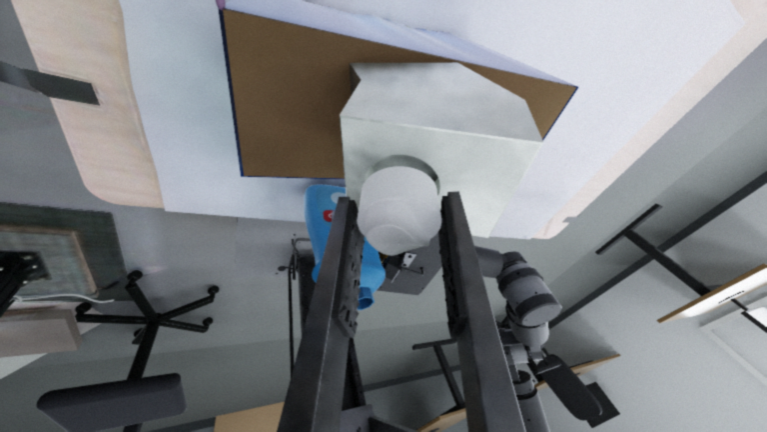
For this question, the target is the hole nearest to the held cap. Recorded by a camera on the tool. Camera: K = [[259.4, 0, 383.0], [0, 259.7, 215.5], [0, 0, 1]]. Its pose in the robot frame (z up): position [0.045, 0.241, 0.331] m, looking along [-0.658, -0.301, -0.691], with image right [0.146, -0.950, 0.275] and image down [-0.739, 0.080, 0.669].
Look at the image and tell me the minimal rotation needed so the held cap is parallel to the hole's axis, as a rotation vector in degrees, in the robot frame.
[-9, 3, -2]
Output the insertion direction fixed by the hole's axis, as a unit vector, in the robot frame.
[0.12, -0.43, -0.90]
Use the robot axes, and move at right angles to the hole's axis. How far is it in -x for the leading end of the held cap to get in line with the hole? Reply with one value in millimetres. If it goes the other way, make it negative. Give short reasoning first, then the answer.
Move right ≈ 0.5 mm, along [0.03, -0.90, 0.43]
Move away from the camera ≈ 5.1 mm, along [-0.99, -0.08, -0.10]
x: 0.5 × 0.03 + 5.1 × -0.99 = -5.0 mm
Final answer: 5.0
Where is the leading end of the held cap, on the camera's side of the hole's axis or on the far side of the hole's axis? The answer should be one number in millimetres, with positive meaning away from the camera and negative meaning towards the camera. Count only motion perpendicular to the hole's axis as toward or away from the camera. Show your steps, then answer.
Leading end at (398, 195), hole at (401, 186)
Gap along the axis ≈ 11.3 mm
Pushed straight in, it lands at (402, 178)
Its miss has a component of 8.7 px towards the camera
Scale that way ≈ 1.69 px/mm
Offset = 8.7 / 1.69 = 5.1 mm
Final answer: -5.1
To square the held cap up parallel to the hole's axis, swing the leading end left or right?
Right
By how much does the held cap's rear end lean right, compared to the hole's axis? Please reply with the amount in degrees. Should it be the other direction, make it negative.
8
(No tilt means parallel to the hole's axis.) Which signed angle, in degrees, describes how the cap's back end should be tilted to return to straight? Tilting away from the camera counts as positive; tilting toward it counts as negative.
-4°
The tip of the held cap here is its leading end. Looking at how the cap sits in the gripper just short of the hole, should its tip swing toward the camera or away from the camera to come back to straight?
Its tip should swing 4° away from the camera.
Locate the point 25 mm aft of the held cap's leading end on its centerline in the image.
(398, 246)
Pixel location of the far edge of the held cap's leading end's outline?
(394, 217)
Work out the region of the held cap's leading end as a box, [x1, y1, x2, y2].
[361, 166, 436, 218]
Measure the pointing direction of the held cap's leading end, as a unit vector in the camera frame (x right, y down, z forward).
[0.04, -0.79, 0.62]
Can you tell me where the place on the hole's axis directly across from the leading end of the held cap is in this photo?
(398, 203)
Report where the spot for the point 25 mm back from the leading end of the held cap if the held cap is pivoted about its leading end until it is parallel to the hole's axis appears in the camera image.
(389, 242)
